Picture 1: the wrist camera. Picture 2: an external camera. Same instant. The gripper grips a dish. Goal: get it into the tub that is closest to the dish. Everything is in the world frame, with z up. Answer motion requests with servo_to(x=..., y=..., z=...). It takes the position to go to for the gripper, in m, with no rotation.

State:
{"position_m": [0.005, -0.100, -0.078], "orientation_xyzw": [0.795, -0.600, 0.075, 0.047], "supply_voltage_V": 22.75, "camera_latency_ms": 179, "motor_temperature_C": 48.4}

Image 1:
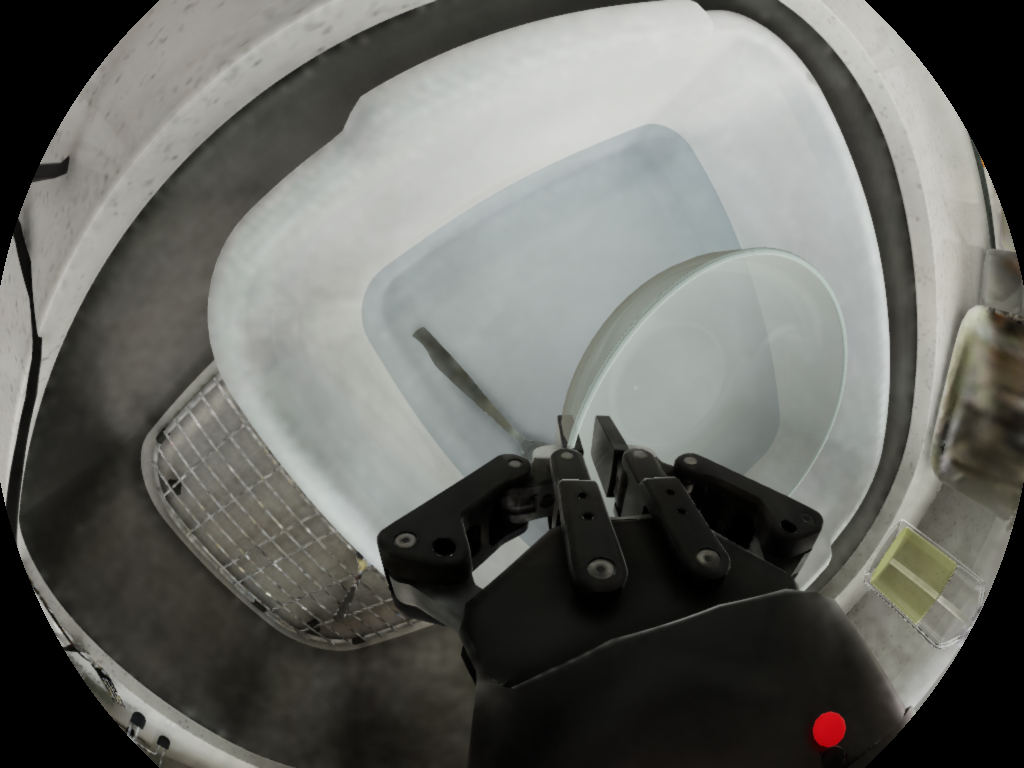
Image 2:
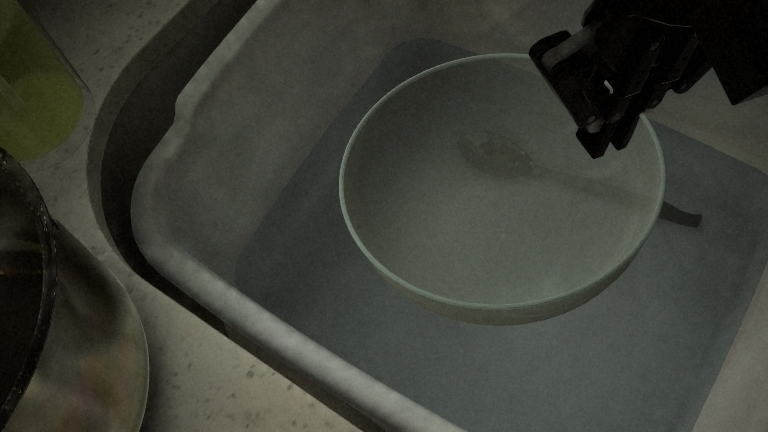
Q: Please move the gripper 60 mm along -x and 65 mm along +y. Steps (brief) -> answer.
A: Now at [0.005, -0.100, -0.078]
Move by [-0.060, 0.065, 0.000]
x: 0.005 - 0.060 = -0.055
y: -0.100 + 0.065 = -0.035
z: -0.078 + 0.000 = -0.078
Answer: servo_to(x=-0.055, y=-0.035, z=-0.078)
